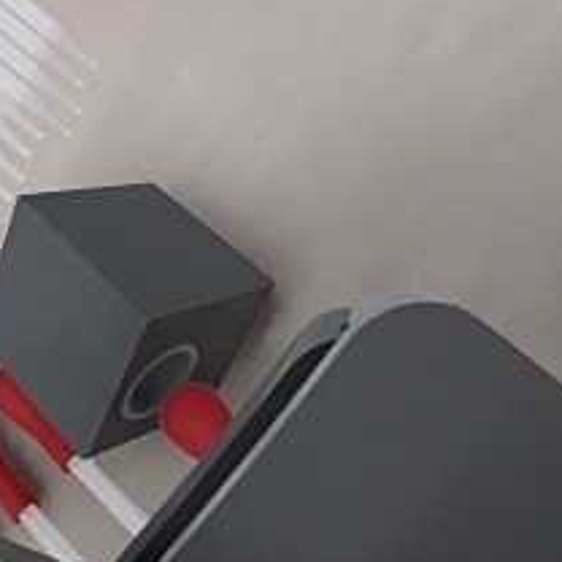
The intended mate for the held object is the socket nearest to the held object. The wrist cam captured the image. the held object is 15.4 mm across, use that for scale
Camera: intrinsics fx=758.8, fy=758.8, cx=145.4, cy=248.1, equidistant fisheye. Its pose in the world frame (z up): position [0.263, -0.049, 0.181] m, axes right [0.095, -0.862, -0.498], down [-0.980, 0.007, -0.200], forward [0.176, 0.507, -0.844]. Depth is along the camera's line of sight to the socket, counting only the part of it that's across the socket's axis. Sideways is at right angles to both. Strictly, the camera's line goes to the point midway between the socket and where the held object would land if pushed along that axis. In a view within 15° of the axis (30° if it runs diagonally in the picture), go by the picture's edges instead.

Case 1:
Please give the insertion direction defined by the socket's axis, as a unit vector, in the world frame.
[0.58, 0.81, 0.00]
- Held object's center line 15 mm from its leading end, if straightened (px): [216, 438]
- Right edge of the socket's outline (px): [189, 353]
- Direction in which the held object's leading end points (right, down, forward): [-0.60, -0.53, 0.60]
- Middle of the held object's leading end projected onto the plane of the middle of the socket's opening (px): [169, 392]
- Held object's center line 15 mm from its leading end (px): [214, 437]
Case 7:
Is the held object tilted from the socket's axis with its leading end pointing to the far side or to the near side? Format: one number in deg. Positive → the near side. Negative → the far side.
-6
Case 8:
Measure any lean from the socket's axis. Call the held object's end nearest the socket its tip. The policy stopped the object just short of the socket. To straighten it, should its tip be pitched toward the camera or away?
Its tip should be pitched toward the camera.
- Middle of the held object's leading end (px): [171, 394]
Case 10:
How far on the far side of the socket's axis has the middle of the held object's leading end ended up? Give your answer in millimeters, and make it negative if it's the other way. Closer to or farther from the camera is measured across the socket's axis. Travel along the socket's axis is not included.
7
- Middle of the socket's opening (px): [160, 383]
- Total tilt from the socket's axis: 6°
